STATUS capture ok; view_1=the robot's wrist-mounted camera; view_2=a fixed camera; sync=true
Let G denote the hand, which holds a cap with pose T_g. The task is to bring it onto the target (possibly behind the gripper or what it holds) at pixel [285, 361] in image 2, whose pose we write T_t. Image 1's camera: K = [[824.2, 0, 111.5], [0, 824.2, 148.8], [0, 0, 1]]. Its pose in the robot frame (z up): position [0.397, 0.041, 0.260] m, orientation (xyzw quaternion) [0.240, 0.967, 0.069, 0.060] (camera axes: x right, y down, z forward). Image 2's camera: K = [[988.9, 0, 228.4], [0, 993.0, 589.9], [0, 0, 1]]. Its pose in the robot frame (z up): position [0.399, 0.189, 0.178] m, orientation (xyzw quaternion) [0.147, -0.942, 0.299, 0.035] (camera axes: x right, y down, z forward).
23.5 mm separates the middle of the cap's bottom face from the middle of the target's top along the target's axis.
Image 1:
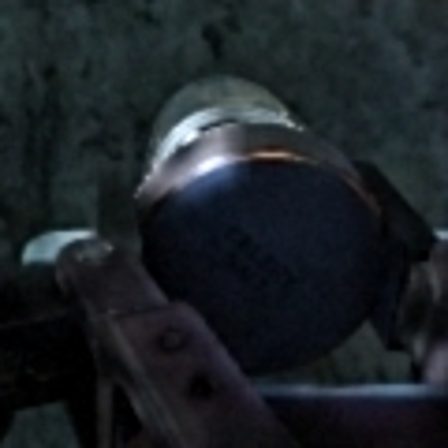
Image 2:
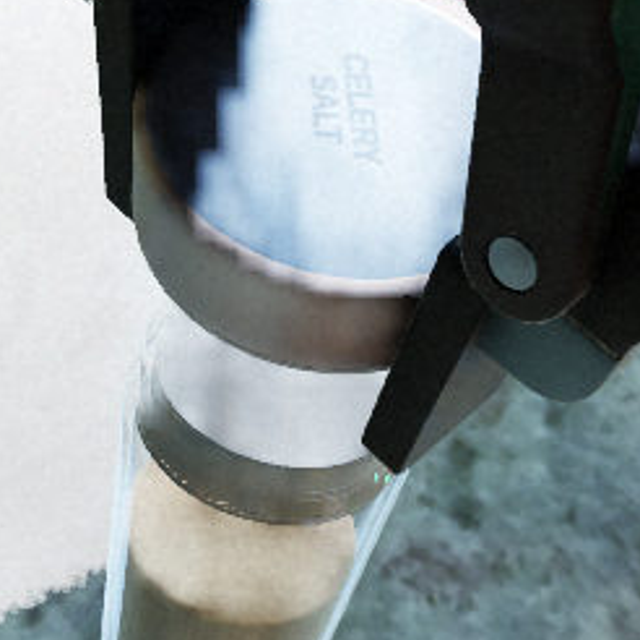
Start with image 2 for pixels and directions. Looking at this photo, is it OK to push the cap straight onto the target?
Not yet. Swing the cap's rear end 12 deg to the far side, pivoting on its leading end. Then slide it straight on.
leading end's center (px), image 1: [247, 233]
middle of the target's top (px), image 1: [238, 203]
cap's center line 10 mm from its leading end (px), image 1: [256, 258]
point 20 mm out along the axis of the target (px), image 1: [245, 226]
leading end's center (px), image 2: [322, 218]
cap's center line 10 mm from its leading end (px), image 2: [338, 153]
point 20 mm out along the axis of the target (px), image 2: [317, 241]
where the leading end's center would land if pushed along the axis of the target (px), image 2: [283, 363]
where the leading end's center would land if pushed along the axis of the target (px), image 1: [238, 205]
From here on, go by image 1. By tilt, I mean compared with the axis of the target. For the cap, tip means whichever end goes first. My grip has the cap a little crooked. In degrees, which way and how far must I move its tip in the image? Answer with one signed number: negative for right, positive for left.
-5°
